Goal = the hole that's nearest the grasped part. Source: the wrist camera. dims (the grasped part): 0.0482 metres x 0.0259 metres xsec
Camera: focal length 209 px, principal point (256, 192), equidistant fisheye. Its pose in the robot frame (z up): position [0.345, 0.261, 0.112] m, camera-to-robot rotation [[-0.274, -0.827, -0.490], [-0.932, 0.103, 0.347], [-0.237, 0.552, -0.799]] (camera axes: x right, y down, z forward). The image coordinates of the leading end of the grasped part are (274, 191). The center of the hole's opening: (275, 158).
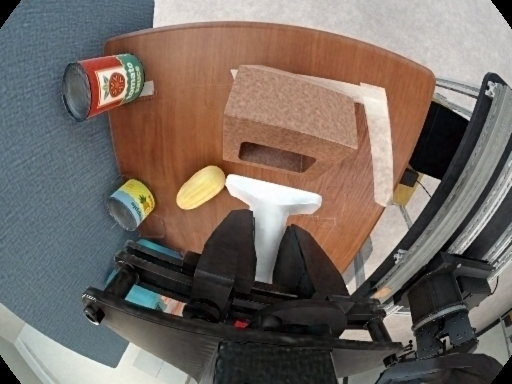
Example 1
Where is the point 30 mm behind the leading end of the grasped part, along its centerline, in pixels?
(260, 246)
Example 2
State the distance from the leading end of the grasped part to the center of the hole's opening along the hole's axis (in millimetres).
32.8 mm
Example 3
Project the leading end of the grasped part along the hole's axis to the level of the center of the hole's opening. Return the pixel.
(281, 138)
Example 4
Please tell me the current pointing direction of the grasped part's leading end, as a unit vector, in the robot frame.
[0.57, -0.23, -0.79]
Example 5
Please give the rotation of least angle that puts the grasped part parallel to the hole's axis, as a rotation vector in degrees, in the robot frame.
[4, -2, 3]
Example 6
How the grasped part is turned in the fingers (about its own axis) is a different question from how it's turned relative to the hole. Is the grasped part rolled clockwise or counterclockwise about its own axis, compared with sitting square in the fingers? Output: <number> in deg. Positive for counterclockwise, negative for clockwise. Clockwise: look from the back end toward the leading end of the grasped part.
12
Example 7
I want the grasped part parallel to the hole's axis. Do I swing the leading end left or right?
left
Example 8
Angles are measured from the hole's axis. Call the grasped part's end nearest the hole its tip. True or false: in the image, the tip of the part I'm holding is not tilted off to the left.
True
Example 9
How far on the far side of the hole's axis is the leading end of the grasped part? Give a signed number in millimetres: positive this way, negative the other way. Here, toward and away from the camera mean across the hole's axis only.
-28.7
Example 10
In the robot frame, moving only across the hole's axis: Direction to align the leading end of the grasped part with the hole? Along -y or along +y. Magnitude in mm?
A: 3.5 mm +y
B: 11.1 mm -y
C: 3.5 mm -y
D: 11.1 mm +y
D
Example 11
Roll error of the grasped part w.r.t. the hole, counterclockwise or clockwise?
counterclockwise
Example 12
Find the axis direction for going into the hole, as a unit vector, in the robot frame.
[0.61, -0.15, -0.78]
